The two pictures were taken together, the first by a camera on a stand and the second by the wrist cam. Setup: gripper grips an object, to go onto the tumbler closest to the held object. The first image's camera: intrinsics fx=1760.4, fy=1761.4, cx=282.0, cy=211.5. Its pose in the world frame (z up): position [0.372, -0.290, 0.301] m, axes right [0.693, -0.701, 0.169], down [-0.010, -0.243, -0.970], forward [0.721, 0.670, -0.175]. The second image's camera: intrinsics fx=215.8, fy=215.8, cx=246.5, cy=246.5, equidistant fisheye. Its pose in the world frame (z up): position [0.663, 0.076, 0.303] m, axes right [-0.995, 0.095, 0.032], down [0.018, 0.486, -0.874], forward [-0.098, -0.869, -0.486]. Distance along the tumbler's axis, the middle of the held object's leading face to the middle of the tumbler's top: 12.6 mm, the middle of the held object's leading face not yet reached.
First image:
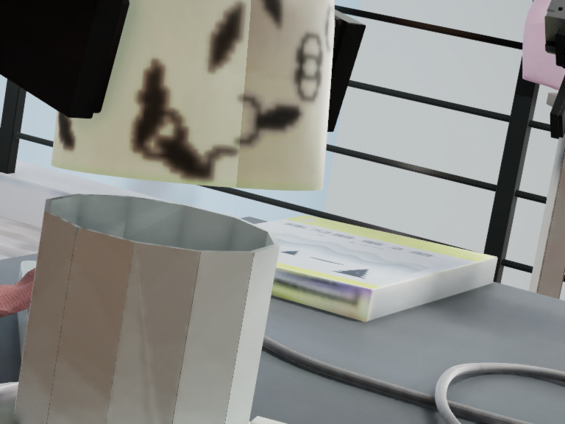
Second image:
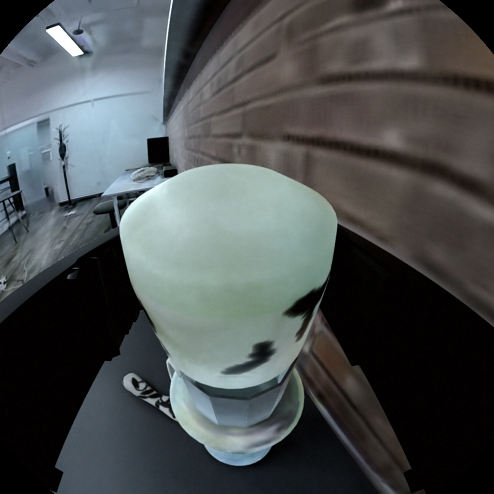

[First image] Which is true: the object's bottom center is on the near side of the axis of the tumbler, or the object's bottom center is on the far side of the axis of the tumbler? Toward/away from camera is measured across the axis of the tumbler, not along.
near side
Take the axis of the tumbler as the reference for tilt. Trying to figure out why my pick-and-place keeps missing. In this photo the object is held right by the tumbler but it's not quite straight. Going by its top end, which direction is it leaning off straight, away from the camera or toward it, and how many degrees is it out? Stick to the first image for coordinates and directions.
Away from the camera, 7°
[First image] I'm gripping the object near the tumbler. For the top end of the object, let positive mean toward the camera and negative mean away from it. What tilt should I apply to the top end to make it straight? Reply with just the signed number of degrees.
7
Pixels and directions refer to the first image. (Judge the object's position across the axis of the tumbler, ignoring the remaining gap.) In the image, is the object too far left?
No
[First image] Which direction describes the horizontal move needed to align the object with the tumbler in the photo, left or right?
Left
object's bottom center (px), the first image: [187, 176]
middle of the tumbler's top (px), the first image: [162, 222]
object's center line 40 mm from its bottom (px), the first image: [202, 9]
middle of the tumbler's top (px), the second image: [235, 342]
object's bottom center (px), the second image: [232, 317]
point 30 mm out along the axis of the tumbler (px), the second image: [235, 295]
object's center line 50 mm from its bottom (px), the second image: [228, 214]
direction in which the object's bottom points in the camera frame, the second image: [-0.02, 0.80, 0.60]
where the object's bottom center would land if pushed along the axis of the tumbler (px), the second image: [232, 334]
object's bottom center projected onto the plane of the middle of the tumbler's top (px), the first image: [179, 227]
